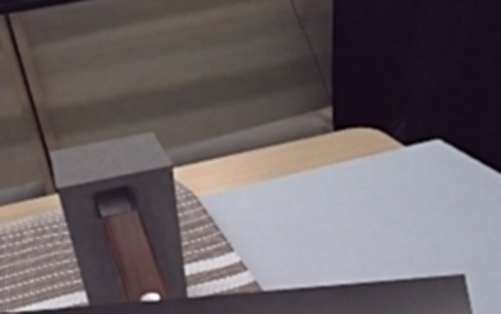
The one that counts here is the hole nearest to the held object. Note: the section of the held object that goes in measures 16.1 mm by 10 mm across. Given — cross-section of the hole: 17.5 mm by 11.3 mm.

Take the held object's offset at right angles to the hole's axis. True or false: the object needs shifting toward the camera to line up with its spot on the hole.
True
